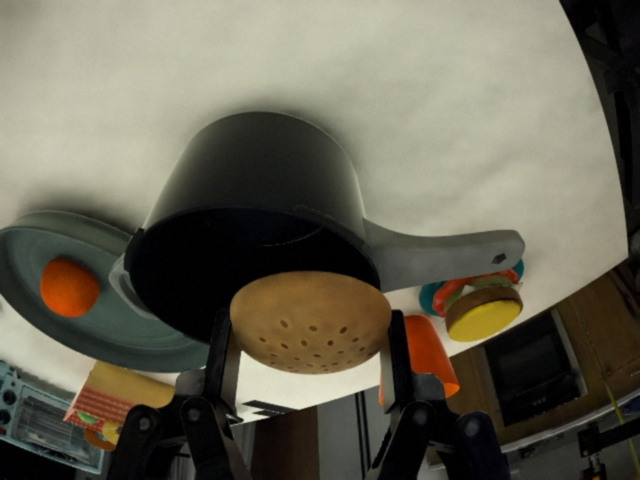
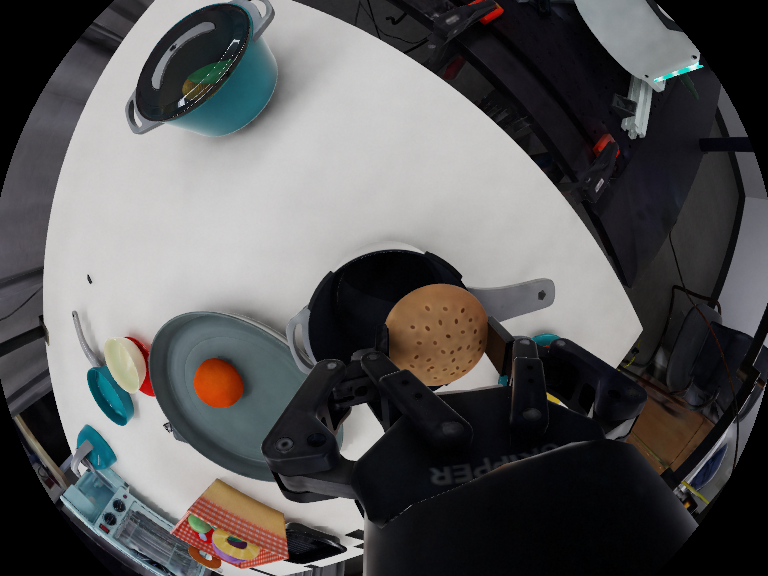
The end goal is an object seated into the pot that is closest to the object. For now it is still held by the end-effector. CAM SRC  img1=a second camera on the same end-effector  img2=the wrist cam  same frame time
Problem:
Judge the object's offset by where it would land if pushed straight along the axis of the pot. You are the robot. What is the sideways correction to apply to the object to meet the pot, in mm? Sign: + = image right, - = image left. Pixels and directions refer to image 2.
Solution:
-26 mm
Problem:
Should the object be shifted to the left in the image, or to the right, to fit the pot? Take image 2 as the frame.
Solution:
It should be shifted to the left.
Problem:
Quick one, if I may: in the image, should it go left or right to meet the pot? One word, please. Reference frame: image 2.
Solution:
left
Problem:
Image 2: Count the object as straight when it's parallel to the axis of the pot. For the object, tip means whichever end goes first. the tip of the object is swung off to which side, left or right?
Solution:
right
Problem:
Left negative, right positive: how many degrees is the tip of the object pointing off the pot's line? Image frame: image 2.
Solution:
4°
